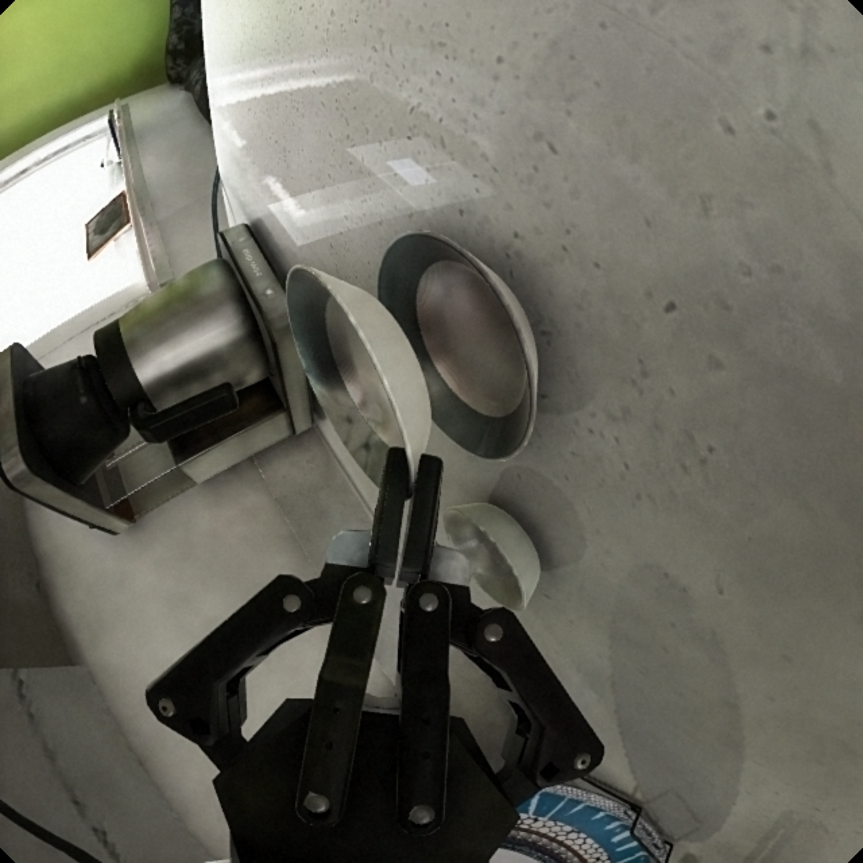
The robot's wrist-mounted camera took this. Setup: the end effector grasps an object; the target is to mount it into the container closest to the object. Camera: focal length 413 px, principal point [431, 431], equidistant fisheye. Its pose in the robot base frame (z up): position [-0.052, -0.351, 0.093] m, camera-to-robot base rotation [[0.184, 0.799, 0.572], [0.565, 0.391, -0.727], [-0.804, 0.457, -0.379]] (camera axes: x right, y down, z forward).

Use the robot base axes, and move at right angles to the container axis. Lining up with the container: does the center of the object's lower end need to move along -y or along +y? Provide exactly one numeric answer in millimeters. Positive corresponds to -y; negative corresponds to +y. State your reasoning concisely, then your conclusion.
Move down in the image ≈ 4.0 mm, along [0.89, 0.46, 0.00]
Move farther from the camera ≈ -7.5 mm, along [0.46, -0.89, 0.00]
y: 4.0 × 0.46 + -7.5 × -0.89 = 8.5 mm
Final answer: -8.5

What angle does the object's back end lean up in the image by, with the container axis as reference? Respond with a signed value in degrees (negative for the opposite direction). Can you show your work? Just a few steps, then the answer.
Leading end at [387, 365]
20 mm back along its center line: [338, 388]
If it were straight, that would be at [338, 389]
The difference has a component of 0.5 px up in the image
At about 2.88 px/mm, that's 0.5 / 2.88 = 0.2 mm
Its back end leans asin(0.2 / 20) = 1° that way, so its leading end points down in the image
Final answer: +1

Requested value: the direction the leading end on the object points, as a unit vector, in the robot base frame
[0.01, 0.00, -1.00]

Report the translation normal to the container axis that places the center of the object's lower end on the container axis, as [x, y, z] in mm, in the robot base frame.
[0.1, 8.5, 0.0]

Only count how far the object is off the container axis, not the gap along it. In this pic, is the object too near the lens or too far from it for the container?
Too far

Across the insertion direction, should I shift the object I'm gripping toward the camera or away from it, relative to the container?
I should shift it toward the camera.
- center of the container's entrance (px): [442, 352]
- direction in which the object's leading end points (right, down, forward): [0.81, -0.45, 0.38]
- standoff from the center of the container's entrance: 18.5 mm
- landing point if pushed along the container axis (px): [428, 346]
